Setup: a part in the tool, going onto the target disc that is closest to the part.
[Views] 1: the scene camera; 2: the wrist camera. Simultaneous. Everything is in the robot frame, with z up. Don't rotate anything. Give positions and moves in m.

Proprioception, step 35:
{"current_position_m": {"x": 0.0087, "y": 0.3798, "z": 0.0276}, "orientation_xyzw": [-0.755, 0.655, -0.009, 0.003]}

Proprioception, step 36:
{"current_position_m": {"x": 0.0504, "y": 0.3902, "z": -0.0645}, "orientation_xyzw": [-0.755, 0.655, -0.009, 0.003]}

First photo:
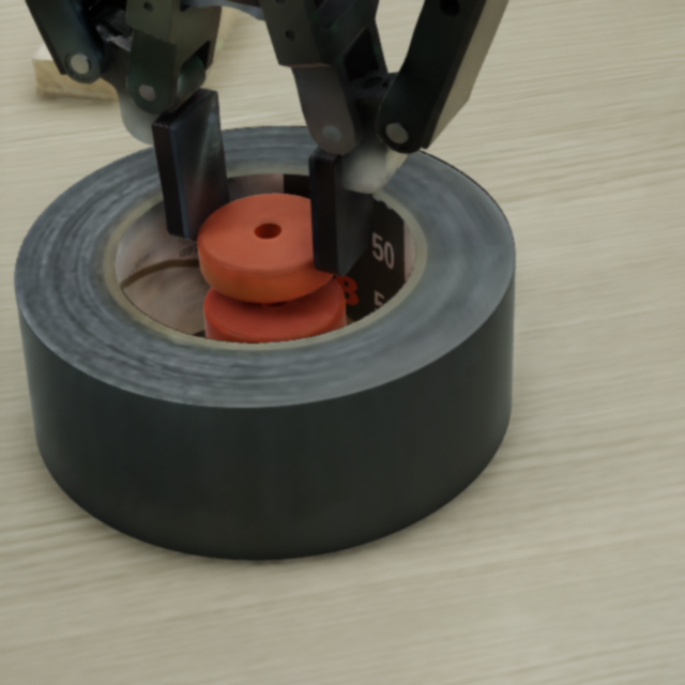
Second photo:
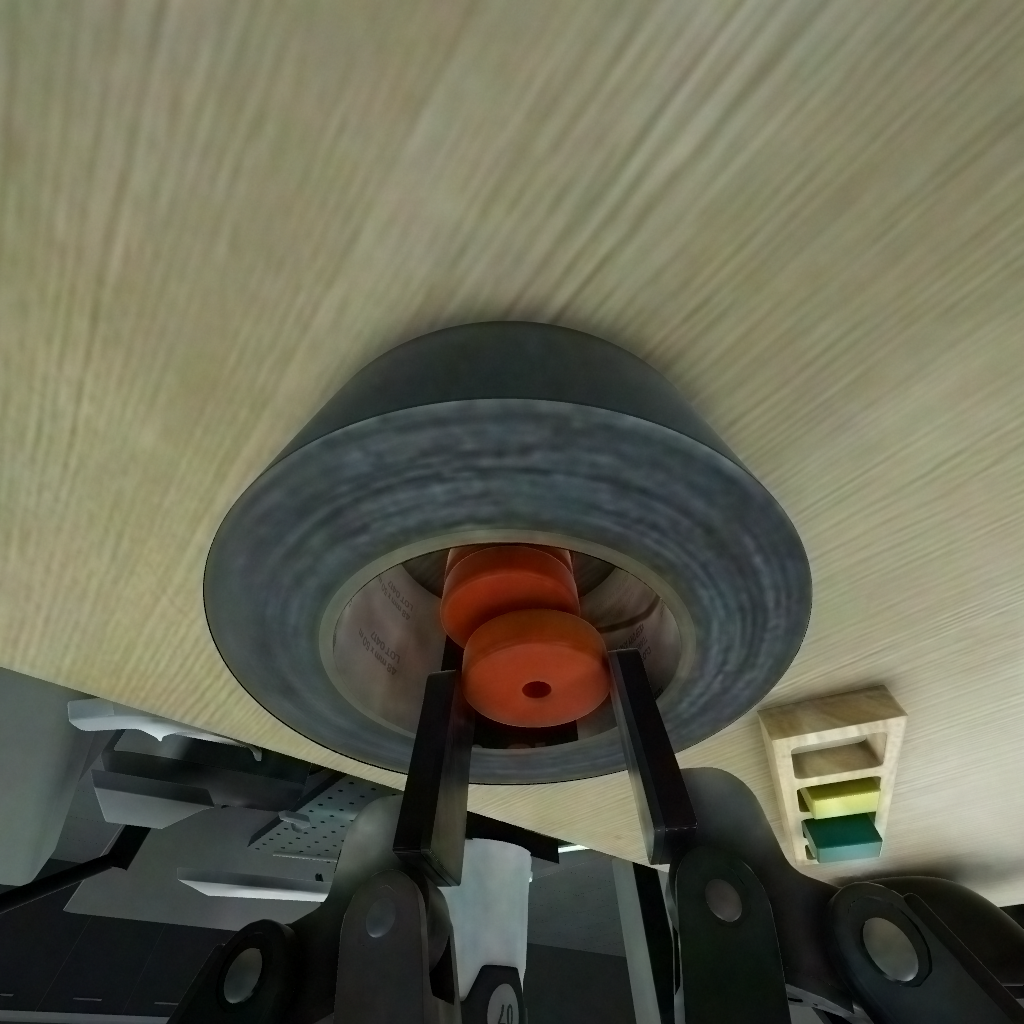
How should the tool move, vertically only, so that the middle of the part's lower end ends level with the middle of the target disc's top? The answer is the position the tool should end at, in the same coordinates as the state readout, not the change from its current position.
{"x": 0.0504, "y": 0.3902, "z": -0.0691}
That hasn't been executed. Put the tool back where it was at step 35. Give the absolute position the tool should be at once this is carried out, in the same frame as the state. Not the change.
{"x": 0.0087, "y": 0.3798, "z": 0.0276}
